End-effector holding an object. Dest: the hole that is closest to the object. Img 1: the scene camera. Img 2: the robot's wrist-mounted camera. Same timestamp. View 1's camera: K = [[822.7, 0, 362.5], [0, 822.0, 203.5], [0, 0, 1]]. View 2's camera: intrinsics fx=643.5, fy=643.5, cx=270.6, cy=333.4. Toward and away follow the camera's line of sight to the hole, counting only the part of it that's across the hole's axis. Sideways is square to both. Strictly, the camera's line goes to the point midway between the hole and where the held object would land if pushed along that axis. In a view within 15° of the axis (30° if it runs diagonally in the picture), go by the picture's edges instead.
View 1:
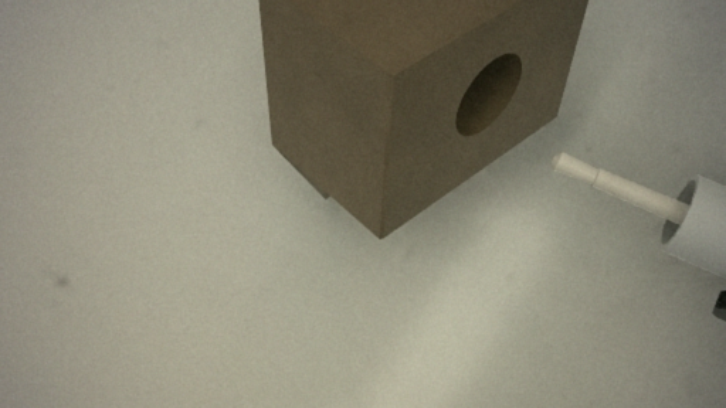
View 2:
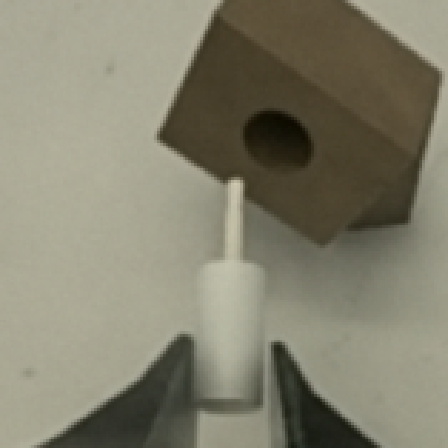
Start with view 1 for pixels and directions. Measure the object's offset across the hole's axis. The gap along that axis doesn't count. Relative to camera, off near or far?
Near
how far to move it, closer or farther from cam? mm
farther, 4.0 mm
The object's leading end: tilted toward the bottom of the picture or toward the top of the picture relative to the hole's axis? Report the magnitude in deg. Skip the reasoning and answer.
Down, 12°
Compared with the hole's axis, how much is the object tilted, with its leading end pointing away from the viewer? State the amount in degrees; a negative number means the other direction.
-23
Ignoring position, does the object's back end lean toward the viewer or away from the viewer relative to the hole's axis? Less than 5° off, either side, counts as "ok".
Away
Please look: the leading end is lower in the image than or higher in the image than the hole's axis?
Lower
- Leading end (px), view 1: (553, 158)
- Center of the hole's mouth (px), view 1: (489, 95)
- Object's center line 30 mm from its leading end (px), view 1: (705, 223)
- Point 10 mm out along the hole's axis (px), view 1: (526, 121)
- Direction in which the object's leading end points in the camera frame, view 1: [-0.90, -0.41, 0.14]
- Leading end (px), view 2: (235, 179)
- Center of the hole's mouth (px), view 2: (277, 143)
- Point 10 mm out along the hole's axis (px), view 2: (265, 166)
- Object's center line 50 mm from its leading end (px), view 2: (228, 380)
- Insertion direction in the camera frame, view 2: [0.32, -0.76, 0.56]
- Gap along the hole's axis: 20.6 mm
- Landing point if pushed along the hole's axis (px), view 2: (263, 130)
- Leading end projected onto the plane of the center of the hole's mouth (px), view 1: (473, 102)
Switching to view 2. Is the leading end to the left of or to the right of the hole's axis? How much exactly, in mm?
Left, 4.8 mm
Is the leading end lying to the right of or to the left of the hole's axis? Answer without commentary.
Left
